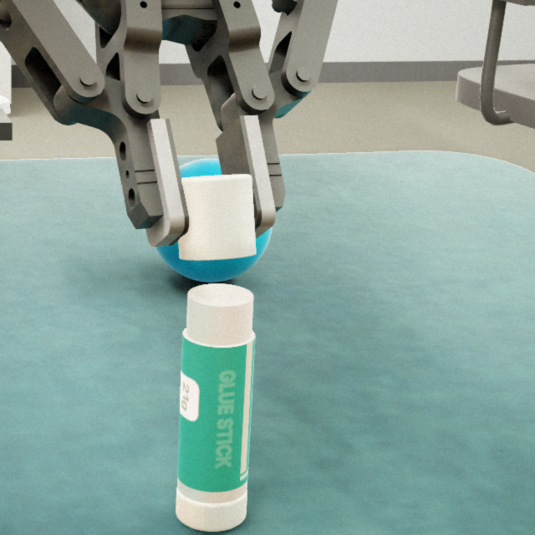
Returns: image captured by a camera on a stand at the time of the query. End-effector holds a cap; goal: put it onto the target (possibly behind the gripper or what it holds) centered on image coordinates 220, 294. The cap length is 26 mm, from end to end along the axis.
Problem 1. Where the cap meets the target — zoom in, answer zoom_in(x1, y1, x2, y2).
zoom_in(120, 140, 310, 330)
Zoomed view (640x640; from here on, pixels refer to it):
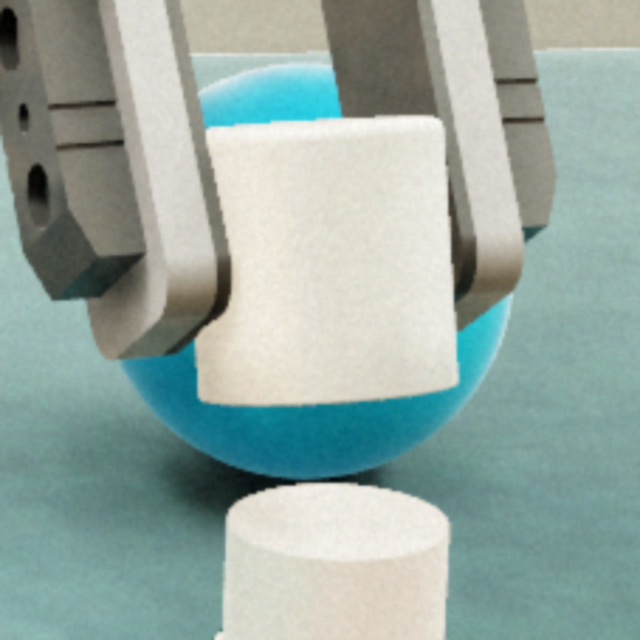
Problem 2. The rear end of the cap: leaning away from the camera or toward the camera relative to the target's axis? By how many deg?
Away, 13°
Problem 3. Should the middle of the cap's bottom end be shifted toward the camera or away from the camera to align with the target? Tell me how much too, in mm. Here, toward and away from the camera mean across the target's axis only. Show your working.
Leading end at [328, 391], target at [338, 519]
Gap along the axis ≈ 14.3 mm
Pushed straight on, it lands at [321, 528]
Its miss has a component of 10.5 px toward the camera
Scale that way ≈ 3.49 px/mm
Offset = 10.5 / 3.49 = 3.0 mm
=> Away, 3.0 mm
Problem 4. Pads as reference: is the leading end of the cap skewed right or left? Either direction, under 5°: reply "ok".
ok
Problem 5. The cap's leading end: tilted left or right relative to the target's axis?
Right
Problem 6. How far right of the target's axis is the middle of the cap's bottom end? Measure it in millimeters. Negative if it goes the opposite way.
-1.6
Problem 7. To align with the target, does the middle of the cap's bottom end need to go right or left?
Right
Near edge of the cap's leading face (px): [324, 404]
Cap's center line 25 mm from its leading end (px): [313, 134]
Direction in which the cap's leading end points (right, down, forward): [0.06, 0.99, 0.10]
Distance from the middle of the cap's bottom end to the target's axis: 3.4 mm
